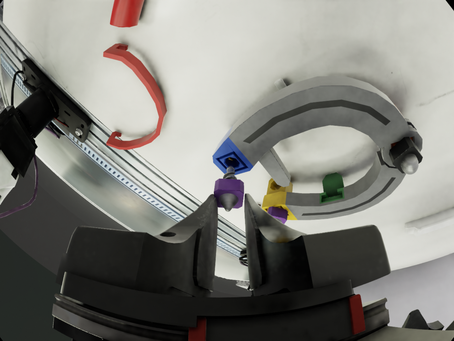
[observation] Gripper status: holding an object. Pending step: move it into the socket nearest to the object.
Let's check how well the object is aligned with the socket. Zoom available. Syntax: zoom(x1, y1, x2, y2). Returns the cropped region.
zoom(180, 120, 280, 220)
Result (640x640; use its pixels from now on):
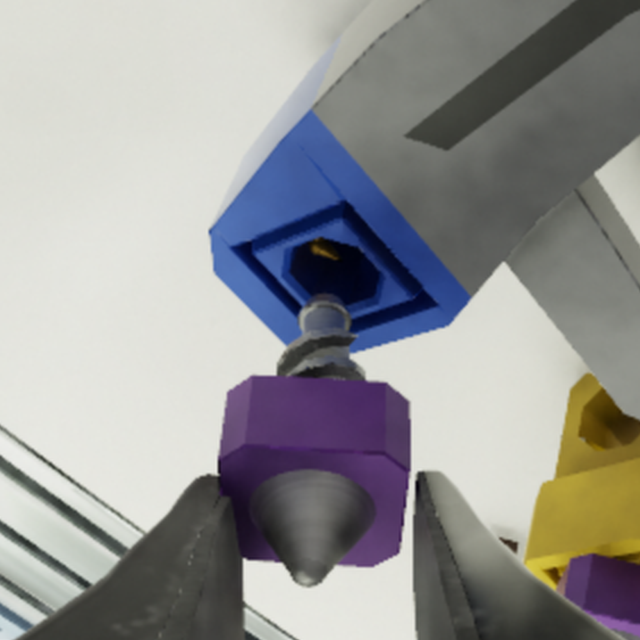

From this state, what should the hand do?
Tilt the object's back end 11° to the left and 9° away from the viewer, pivoting on its leading end. Move the object 3.9 mm toward the viewer. Then guide it straight in.

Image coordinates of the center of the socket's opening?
[332, 276]

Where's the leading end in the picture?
[325, 306]

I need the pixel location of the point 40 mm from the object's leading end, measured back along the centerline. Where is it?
[309, 552]

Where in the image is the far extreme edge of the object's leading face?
[320, 323]

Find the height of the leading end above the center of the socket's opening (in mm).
2.0 mm

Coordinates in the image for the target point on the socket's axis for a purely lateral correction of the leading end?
[328, 287]

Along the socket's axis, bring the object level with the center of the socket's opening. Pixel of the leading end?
[329, 295]
